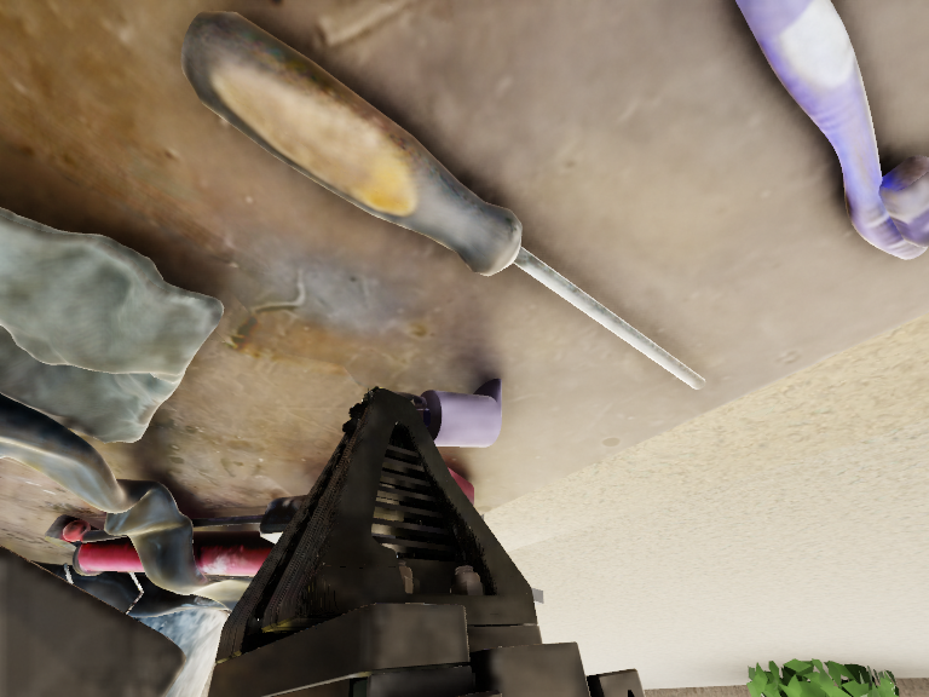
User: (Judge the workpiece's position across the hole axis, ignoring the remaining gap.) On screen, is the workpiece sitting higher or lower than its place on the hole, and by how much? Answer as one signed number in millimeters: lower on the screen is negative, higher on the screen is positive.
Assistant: +5.4 mm
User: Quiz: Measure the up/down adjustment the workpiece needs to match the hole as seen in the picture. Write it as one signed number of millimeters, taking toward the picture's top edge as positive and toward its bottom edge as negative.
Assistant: -5.4 mm
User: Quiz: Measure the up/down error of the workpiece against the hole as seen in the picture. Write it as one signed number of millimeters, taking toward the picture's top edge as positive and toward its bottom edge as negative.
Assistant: +5.4 mm
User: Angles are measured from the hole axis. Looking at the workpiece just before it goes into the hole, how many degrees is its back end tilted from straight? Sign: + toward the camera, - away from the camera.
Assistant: +8°
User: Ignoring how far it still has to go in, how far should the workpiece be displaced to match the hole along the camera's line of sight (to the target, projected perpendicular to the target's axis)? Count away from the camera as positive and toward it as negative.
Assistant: -1.5 mm
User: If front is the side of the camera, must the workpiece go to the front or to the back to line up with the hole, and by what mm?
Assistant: To the front, 1.5 mm.
